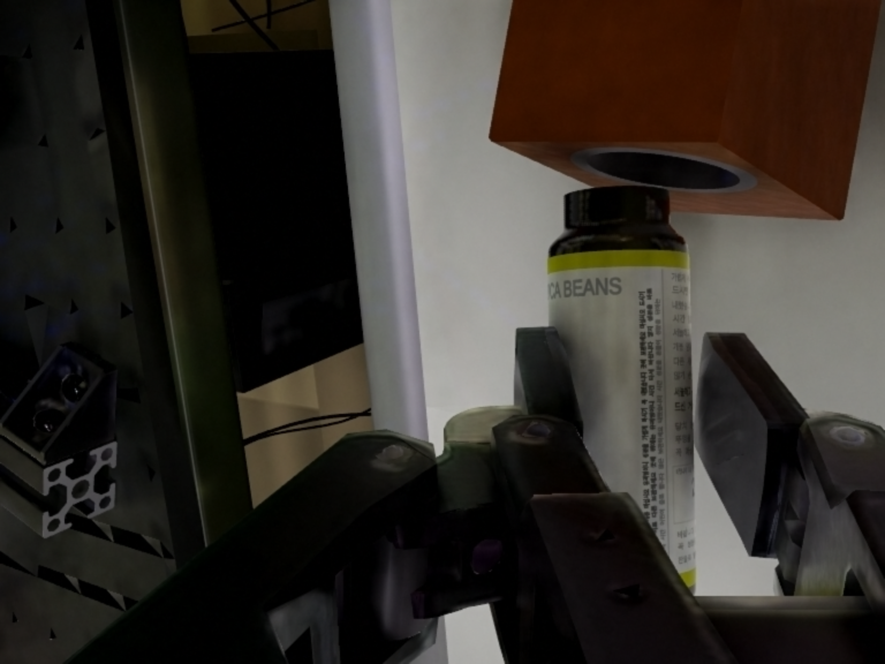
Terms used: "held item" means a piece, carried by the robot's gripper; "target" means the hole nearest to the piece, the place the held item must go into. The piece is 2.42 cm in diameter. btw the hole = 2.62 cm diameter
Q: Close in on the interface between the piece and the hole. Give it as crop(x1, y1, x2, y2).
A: crop(380, 100, 880, 600)
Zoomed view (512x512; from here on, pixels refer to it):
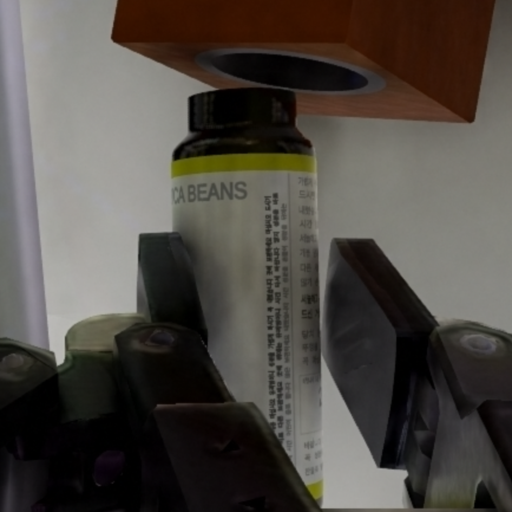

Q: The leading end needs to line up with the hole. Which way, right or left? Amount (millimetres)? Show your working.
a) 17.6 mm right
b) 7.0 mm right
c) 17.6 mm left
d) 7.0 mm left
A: Leading end at [241, 97], hole at [288, 73]
Gap along the axis ≈ 5.2 mm
Pushed straight in, it lands at [246, 67]
Its miss has a component of 42.2 px left
Scale that way ≈ 6.0 px/mm
Offset = 42.2 / 6.0 = 7.0 mm
Final answer: b

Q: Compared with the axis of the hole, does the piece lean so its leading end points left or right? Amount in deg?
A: left, 11 degrees
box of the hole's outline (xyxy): [211, 53, 367, 91]
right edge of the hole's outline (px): [367, 84]
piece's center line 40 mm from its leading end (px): [246, 334]
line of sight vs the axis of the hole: 78 degrees
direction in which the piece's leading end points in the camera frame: [-0.02, -1.00, 0.03]
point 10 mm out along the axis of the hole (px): [278, 131]
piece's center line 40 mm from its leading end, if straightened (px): [200, 330]
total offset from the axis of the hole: 7.0 mm
